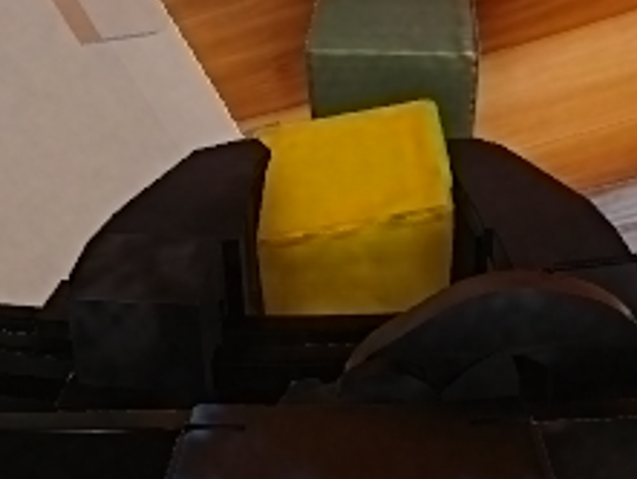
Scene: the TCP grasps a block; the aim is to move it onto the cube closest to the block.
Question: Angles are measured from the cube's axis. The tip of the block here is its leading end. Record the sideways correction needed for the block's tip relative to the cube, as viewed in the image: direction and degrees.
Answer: Right, 5°
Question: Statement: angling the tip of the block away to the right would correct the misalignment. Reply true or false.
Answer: true
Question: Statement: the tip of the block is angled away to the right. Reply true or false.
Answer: false
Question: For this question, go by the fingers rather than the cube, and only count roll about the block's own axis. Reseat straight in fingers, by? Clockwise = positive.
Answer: +9°
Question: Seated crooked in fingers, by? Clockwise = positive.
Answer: -9°
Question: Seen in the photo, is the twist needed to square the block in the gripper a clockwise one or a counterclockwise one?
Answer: It's a clockwise twist.
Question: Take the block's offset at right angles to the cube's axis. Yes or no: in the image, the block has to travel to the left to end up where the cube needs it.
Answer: No
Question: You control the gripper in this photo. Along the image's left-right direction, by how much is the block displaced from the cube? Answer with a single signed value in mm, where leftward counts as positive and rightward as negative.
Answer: +4.7 mm
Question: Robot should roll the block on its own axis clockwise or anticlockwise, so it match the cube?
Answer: clockwise
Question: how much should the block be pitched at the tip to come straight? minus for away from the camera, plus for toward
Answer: +9°
